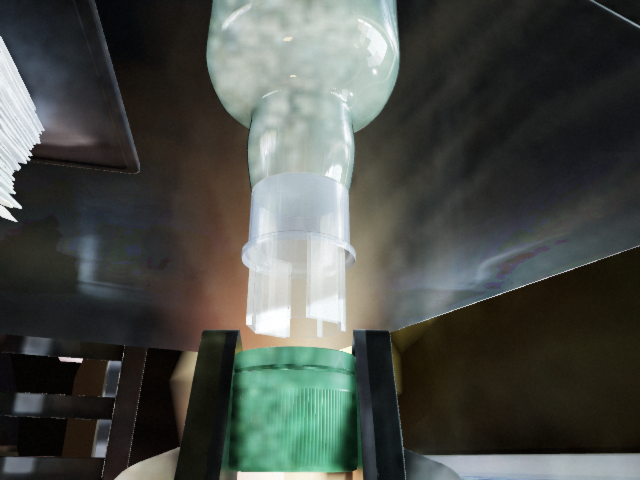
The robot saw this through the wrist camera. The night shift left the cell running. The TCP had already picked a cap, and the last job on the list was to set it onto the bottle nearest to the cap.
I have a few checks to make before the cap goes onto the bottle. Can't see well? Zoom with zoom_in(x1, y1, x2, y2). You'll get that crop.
zoom_in(210, 250, 440, 480)
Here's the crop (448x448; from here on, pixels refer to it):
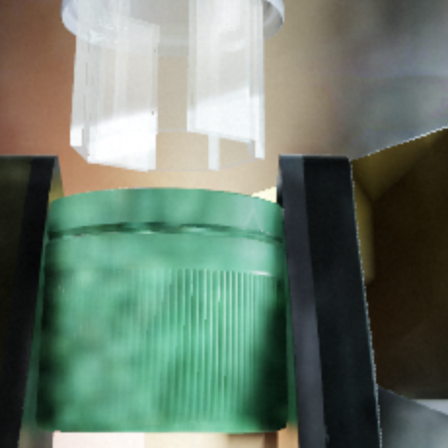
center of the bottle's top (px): (169, 151)
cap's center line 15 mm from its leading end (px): (162, 364)
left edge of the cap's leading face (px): (45, 209)
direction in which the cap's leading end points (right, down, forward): [0.00, -0.92, 0.39]
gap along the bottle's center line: 5.7 mm
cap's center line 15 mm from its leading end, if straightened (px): (161, 364)
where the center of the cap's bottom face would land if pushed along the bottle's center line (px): (167, 157)

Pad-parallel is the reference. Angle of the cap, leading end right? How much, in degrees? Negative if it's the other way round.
0

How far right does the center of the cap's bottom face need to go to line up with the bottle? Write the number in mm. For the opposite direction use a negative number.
0.3

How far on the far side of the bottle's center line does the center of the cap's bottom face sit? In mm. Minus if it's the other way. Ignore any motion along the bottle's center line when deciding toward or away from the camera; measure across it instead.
2.7

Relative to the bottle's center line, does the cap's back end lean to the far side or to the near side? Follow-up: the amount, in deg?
0°

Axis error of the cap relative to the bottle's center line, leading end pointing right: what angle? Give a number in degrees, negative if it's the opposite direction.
0
